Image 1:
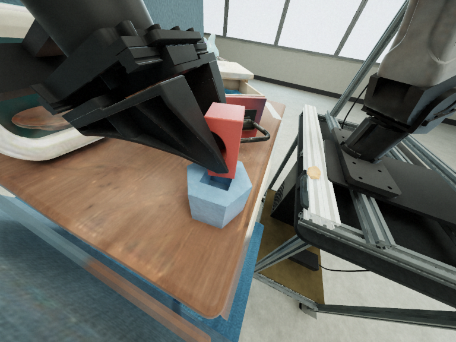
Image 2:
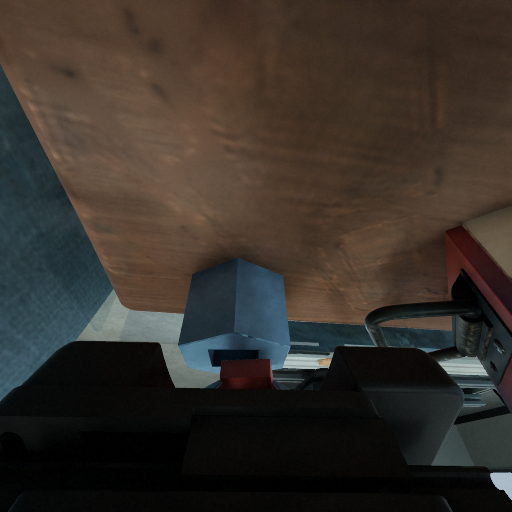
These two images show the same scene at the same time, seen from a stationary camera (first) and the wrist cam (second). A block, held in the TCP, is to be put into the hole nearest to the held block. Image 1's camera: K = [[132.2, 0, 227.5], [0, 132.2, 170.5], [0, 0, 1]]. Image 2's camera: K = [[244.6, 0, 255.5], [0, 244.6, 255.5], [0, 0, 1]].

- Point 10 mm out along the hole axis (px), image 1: [219, 168]
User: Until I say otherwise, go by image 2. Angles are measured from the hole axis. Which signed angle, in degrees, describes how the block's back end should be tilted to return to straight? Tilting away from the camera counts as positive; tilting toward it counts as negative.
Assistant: +3°
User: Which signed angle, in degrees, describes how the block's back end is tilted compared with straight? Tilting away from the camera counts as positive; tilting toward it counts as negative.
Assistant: -3°
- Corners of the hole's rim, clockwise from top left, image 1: [211, 162], [235, 169], [227, 191], [199, 181]
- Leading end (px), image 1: [223, 167]
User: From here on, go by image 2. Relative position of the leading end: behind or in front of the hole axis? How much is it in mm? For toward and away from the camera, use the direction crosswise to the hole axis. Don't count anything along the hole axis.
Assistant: Behind, 2 mm
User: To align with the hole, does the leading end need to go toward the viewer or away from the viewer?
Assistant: Toward
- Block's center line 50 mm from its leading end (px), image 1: [225, 123]
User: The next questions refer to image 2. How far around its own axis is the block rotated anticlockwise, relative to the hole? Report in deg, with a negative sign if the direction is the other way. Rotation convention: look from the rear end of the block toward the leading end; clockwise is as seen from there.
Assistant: 9
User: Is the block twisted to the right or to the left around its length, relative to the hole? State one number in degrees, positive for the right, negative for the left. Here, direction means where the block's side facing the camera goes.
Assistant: -9
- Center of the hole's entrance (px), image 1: [218, 175]
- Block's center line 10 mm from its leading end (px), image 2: [248, 385]
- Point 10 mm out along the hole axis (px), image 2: [234, 375]
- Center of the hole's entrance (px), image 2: [235, 358]
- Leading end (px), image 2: [248, 367]
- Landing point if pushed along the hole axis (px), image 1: [222, 170]
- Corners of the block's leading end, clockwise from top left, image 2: [221, 359], [270, 358], [273, 375], [229, 376]
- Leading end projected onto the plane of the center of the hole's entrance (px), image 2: [248, 359]
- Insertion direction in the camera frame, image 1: [-0.12, 0.69, 0.72]
